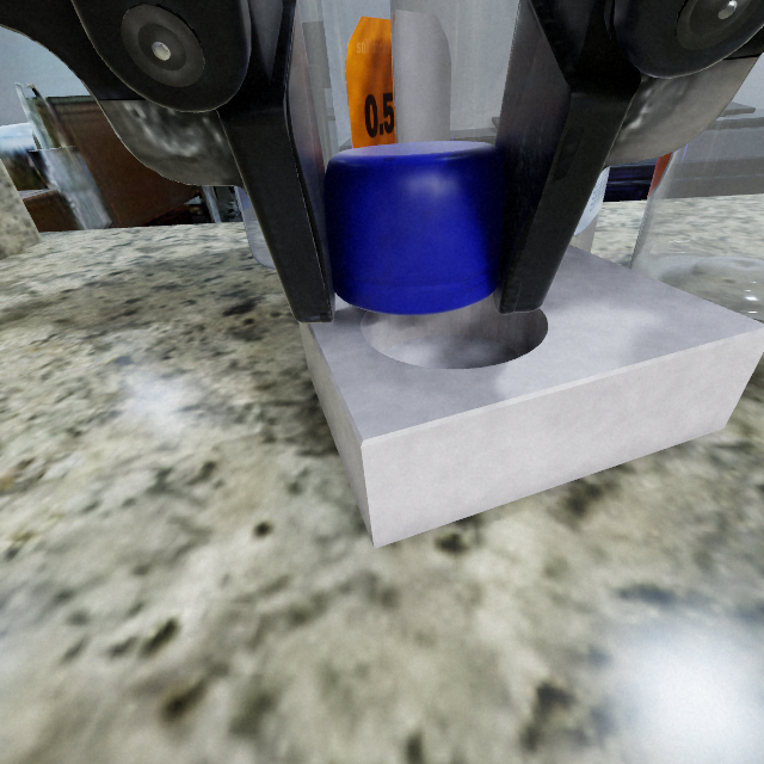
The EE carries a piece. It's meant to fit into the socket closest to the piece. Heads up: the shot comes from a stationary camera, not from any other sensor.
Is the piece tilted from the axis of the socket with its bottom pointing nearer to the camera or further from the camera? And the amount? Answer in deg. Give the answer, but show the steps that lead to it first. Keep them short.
If it were straight, the piece would be seen about 68° from end-on
It's seen about 70° from end-on
Its top leans 70 - 68 = 2° further from the camera, so its bottom points nearer to the camera
Answer: 2° nearer
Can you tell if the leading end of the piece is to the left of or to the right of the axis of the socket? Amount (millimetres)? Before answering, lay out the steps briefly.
Bottom at [414, 285], socket at [451, 318]
Gap along the axis ≈ 8.4 mm
Pushed straight in, it lands at [415, 325]
Its miss has a component of 35.8 px to the left
Scale that way ≈ 5.08 px/mm
Offset = 35.8 / 5.08 = 7.0 mm
Answer: 7.0 mm left
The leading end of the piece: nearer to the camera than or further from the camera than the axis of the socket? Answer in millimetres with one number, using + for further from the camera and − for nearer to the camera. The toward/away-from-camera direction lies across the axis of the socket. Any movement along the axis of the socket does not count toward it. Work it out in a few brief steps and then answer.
Bottom at [414, 285], socket at [451, 318]
Gap along the axis ≈ 8.4 mm
Pushed straight in, it lands at [415, 325]
Its miss has a component of 6.4 px nearer to the camera
Scale that way ≈ 2.34 px/mm
Offset = 6.4 / 2.34 = 2.7 mm
Answer: -2.7
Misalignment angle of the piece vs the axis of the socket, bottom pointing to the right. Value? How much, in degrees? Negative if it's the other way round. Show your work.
Bottom at [414, 285]
20 mm back along its center line: [413, 164]
If it were straight, that would be at [411, 165]
The difference has a component of 1.0 px to the right
At about 6.29 px/mm, that's 1.0 / 6.29 = 0.2 mm
Its top leans asin(0.2 / 20) = 1° that way, so its bottom points to the left
Answer: -1
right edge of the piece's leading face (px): [498, 283]
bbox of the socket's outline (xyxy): [361, 283, 548, 369]
